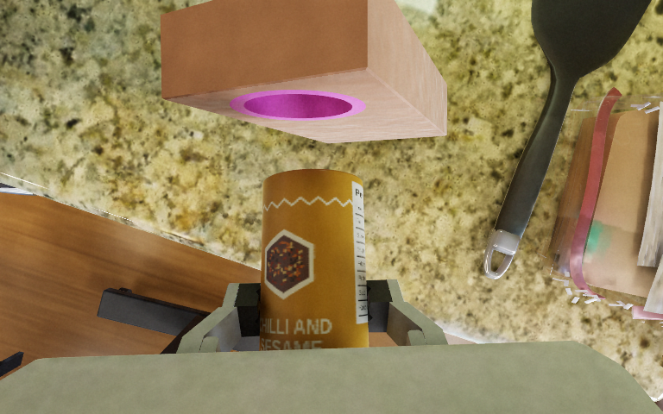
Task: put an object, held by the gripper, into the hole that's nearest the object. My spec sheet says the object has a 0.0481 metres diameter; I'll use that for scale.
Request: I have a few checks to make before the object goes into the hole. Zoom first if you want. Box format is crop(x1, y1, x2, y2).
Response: crop(110, 44, 480, 414)
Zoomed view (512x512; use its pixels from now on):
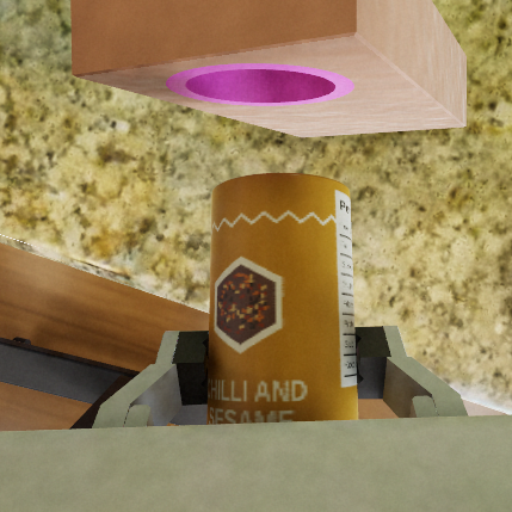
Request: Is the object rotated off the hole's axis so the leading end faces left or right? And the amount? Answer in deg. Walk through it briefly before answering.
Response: Leading end at [281, 193]
50 mm back along its center line: [282, 338]
If it were straight, that would be at [281, 334]
The difference has a component of 0.2 px left
At about 2.92 px/mm, that's 0.2 / 2.92 = 0.1 mm
Its tail end leans asin(0.1 / 50) = 0° that way
So: 0 deg
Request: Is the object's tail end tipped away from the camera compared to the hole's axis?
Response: no
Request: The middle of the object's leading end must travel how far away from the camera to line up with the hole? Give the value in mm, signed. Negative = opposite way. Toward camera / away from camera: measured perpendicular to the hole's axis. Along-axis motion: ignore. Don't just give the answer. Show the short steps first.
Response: Leading end at [281, 193], hole at [261, 88]
Gap along the axis ≈ 36.9 mm
Pushed straight in, it lands at [280, 88]
Its miss has a component of 0.5 px towards the camera
Scale that way ≈ 0.64 px/mm
Offset = 0.5 / 0.64 = 0.8 mm
So: 0.8
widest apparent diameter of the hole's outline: 150 px
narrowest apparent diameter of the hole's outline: 34 px
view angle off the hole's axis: 78 deg
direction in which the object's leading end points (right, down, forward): [-0.02, -0.98, 0.22]
